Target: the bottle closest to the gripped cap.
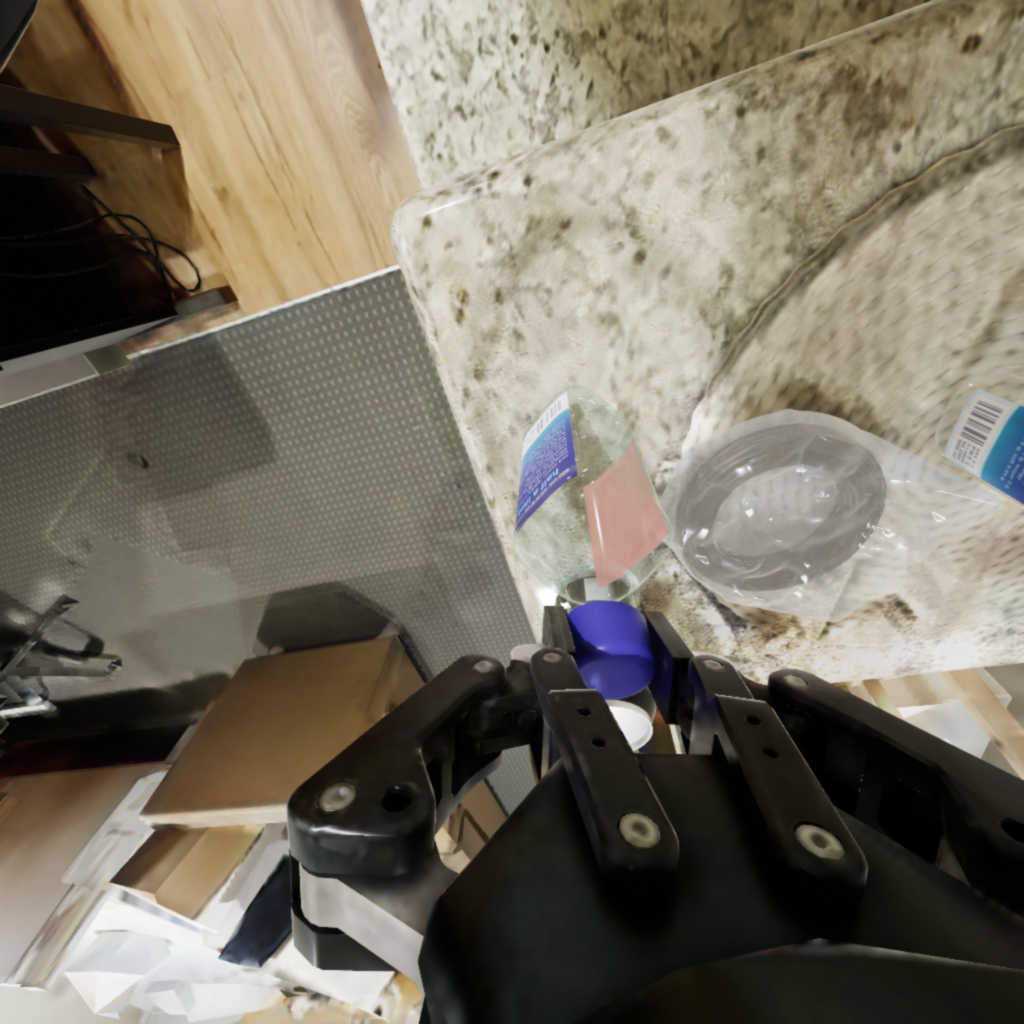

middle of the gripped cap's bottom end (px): [602, 629]
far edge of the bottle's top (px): [606, 644]
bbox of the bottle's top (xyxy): [568, 595, 638, 644]
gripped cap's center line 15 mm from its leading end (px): [608, 665]
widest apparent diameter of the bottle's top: 71 px
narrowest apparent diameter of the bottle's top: 49 px
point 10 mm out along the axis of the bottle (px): [606, 642]
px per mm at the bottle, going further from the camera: 1.9
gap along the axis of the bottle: 3.7 mm
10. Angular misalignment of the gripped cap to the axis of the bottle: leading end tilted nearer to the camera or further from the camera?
nearer
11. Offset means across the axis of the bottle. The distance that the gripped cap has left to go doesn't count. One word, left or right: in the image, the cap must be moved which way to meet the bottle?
right
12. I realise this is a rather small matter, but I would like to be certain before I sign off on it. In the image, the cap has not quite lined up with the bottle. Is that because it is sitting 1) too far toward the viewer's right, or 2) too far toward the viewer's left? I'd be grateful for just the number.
2
